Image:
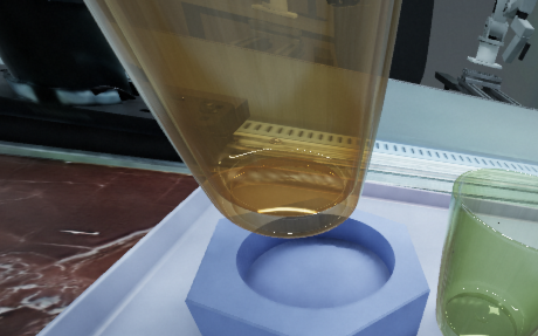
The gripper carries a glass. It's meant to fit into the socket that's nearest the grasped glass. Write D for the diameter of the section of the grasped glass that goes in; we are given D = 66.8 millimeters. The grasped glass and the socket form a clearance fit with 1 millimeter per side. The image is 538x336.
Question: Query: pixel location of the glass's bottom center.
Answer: (292, 197)
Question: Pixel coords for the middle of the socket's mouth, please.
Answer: (321, 252)
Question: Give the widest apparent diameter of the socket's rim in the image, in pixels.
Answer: 159 px
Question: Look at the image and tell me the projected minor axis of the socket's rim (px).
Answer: 95 px
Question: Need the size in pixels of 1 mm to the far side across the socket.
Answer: 1.3
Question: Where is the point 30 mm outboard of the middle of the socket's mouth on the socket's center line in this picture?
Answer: (319, 193)
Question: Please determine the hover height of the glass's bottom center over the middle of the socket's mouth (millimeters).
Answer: 15 mm
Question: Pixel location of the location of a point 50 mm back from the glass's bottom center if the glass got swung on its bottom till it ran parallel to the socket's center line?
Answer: (278, 70)
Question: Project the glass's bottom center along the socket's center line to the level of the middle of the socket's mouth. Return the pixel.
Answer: (295, 224)
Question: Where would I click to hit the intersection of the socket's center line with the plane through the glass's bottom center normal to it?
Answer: (320, 225)
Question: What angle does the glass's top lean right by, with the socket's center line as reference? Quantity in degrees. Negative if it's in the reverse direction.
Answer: -2
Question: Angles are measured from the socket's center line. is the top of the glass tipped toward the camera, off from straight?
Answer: yes
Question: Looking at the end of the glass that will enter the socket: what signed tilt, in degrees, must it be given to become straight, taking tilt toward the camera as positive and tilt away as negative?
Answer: 7°
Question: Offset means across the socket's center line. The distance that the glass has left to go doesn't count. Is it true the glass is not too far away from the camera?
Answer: No
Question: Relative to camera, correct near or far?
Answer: Near
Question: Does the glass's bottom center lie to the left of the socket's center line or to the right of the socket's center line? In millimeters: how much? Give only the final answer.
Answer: Left, 11 mm
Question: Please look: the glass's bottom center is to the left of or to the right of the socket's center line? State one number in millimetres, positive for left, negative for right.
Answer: 11
